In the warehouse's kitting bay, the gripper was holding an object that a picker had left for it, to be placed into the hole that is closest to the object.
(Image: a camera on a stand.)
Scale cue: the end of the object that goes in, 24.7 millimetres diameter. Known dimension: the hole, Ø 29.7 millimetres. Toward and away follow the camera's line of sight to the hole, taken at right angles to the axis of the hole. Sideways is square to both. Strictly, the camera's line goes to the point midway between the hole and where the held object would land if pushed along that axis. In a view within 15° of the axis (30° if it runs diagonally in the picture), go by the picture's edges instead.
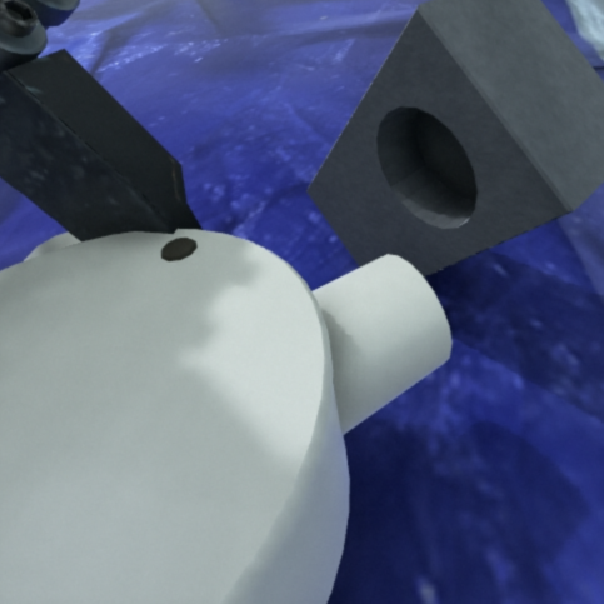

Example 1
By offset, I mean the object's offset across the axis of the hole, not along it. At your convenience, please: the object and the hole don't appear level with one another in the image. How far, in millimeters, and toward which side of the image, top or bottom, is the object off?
Toward the bottom, 22.3 mm

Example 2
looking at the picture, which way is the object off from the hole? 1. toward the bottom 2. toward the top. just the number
1

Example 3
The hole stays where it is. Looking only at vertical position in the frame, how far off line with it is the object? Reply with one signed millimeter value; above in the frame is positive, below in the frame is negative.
-22.3 mm

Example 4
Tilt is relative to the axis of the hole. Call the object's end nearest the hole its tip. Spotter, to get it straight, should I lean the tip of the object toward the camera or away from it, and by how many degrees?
Away from the camera, 3°

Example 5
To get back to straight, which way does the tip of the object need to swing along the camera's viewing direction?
Away from the camera

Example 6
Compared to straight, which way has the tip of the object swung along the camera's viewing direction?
Toward the camera

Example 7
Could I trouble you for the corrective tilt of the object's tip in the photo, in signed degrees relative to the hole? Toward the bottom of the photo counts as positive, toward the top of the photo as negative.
-9°
